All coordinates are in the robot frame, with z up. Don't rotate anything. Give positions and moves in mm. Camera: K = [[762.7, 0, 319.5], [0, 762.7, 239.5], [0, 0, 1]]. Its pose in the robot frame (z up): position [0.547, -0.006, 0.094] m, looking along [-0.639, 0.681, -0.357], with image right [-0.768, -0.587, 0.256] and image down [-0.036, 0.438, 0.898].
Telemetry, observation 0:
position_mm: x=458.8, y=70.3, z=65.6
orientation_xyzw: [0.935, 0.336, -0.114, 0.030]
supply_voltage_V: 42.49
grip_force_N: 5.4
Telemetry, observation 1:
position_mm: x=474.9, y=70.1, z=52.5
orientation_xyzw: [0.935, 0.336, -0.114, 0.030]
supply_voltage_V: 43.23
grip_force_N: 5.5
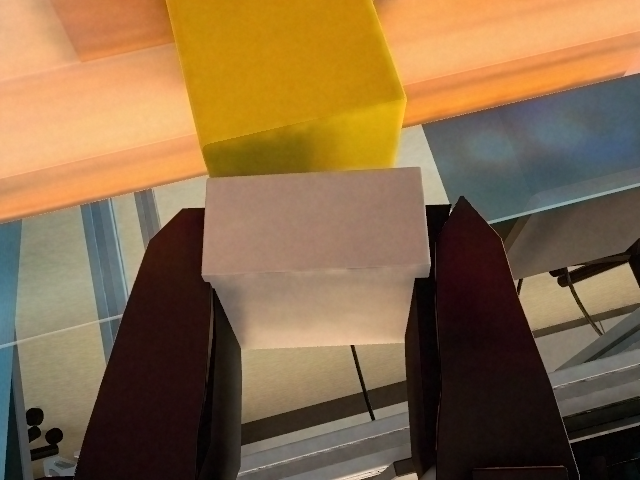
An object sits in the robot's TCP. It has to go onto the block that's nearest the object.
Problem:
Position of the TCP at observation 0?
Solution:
x=458.8, y=70.3, z=65.6
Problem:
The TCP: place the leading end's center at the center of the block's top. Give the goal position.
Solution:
x=474.7, y=69.8, z=43.9
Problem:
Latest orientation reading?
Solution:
[0.935, 0.336, -0.114, 0.030]
